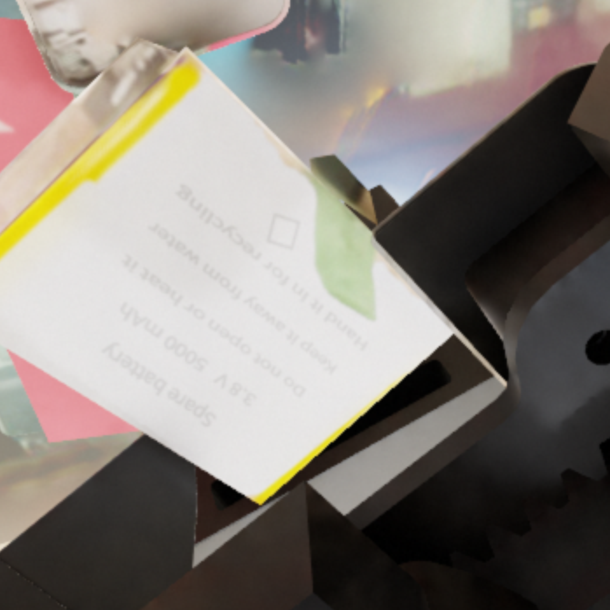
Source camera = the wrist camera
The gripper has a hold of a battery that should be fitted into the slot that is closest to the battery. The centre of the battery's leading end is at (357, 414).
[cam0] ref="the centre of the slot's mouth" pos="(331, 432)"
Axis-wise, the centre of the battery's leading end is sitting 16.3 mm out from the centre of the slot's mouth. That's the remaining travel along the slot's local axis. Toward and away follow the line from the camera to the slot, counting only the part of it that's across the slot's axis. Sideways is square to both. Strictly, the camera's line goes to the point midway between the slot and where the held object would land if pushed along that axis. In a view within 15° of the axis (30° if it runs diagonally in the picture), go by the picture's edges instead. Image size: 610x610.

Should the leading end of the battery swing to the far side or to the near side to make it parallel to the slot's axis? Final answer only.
far side
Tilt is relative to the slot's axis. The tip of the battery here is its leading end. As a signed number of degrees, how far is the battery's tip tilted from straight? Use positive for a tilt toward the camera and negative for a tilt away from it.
+8°
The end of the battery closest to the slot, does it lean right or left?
It leans right.
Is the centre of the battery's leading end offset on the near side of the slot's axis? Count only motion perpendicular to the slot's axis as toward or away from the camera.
yes
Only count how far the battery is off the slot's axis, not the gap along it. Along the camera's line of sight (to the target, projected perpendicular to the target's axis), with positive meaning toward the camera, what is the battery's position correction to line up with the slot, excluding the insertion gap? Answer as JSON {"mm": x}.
{"mm": -12.2}
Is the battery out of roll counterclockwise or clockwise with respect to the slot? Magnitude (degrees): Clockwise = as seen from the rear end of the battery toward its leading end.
clockwise, 1°
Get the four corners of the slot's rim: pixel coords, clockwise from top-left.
(209, 484), (436, 357), (454, 380), (217, 512)
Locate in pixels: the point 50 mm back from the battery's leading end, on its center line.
(196, 287)
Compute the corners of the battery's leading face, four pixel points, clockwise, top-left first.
(259, 490), (453, 321), (462, 332), (263, 504)
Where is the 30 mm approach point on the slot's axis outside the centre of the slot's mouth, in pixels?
(288, 357)
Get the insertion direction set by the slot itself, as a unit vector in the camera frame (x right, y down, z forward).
[0.33, 0.72, 0.62]
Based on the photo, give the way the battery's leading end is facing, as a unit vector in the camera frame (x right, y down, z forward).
[0.63, 0.59, 0.50]
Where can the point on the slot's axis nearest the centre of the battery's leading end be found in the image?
(308, 393)
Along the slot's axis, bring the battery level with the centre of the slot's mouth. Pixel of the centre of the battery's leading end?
(378, 454)
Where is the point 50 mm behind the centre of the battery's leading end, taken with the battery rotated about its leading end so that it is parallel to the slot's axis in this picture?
(275, 254)
